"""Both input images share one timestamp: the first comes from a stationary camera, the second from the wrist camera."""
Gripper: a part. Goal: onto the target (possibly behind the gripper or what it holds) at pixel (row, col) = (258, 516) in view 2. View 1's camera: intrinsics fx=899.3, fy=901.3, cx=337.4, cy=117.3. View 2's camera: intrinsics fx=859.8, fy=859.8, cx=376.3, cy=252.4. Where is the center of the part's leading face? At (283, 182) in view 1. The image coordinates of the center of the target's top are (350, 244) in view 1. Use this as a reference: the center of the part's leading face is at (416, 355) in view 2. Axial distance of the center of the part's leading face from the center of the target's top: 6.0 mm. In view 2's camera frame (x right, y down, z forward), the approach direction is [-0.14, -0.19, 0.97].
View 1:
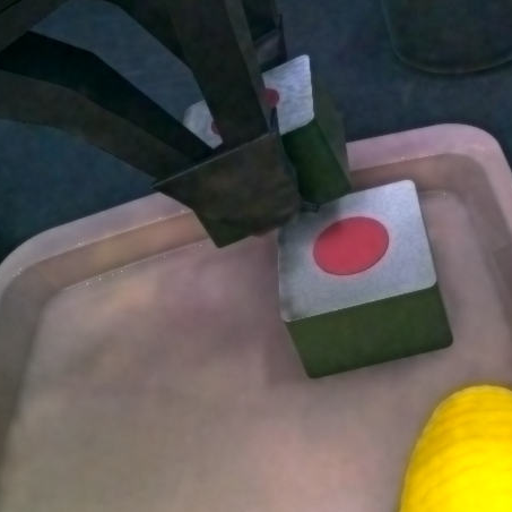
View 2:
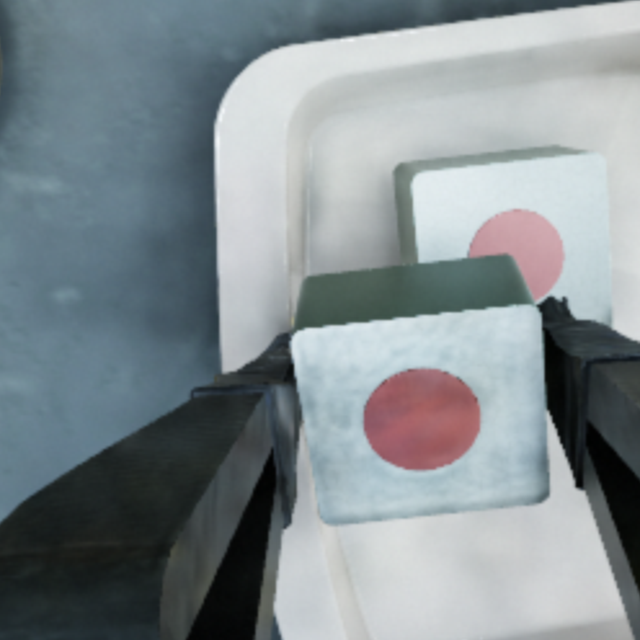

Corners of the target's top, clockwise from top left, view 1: (275, 210), (413, 175), (438, 283), (278, 322)
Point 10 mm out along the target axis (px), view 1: (339, 213)
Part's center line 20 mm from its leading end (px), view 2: (424, 415)
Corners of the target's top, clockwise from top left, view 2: (410, 172), (608, 150), (616, 339), (426, 365)
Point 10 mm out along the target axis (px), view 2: (533, 270)
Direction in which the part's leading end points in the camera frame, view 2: [-0.02, -0.36, 0.93]
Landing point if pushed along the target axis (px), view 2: (410, 345)
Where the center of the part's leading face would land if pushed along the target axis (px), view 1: (290, 199)
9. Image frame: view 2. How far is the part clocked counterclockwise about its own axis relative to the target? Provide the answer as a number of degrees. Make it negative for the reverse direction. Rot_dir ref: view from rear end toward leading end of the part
2
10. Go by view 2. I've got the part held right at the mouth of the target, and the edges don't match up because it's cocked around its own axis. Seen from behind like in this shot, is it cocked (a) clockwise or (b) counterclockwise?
b
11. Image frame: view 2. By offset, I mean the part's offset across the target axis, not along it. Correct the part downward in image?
No
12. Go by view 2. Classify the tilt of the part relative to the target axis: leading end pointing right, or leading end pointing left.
Right
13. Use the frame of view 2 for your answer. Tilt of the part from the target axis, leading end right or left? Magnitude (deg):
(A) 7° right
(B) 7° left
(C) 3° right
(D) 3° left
A
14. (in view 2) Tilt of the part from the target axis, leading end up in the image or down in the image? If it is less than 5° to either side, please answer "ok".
Up
